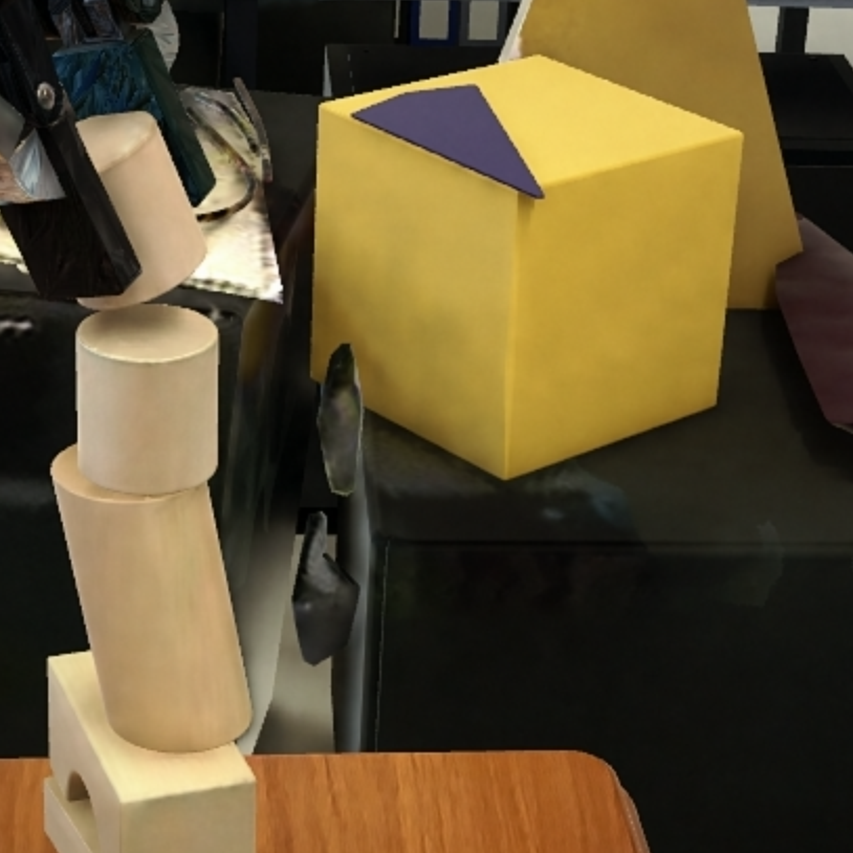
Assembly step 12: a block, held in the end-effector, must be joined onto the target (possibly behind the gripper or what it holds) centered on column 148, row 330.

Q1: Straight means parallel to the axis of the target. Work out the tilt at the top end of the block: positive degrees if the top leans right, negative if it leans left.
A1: -21°

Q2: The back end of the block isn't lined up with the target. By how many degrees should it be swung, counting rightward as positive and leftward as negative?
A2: +21°

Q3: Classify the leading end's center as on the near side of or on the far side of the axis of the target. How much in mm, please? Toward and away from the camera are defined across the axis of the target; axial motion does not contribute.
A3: far side, 11.1 mm

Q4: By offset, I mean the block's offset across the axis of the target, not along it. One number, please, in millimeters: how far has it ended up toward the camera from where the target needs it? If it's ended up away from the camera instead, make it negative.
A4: -11.1 mm

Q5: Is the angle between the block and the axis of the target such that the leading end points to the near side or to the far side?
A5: far side

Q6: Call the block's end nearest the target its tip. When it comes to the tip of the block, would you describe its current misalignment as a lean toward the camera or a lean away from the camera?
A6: Away
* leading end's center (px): x=142, y=272
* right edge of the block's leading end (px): x=208, y=249
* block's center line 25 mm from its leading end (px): x=95, y=166
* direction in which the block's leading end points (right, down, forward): [0.33, 0.81, 0.48]
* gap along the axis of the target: 8.0 mm
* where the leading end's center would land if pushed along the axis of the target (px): x=141, y=308
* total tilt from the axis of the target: 22°
